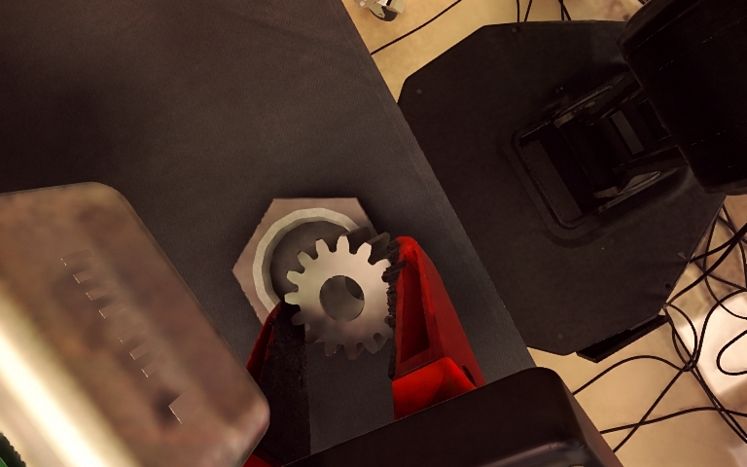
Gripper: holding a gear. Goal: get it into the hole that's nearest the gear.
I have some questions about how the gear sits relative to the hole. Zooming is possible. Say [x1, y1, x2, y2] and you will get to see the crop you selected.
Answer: [220, 120, 550, 450]
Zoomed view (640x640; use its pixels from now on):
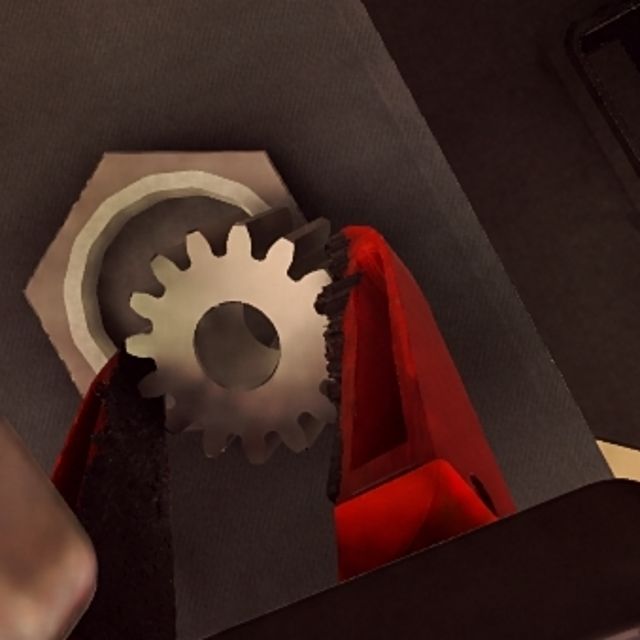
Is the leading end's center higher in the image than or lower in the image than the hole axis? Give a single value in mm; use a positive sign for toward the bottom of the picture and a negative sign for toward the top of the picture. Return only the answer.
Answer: 5
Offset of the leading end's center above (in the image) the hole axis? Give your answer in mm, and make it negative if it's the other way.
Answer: -5
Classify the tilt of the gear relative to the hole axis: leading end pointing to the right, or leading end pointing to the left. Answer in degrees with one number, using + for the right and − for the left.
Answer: 16
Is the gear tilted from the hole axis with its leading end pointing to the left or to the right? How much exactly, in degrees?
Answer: 16° right
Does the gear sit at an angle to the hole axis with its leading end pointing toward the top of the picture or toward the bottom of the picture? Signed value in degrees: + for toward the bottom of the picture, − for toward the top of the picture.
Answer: -12
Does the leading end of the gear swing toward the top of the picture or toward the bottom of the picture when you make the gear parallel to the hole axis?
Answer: down
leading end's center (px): [279, 312]
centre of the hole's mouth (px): [184, 289]
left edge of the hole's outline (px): [80, 289]
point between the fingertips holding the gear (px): [258, 310]
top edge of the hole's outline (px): [185, 186]
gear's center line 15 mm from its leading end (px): [255, 331]
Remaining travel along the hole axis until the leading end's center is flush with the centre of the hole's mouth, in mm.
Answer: Hard to tell from nearly end-on: about 0 to 15 mm. A look from the side would help.
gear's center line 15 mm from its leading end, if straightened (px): [278, 313]
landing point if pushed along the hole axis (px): [280, 311]
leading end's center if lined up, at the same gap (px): [177, 288]
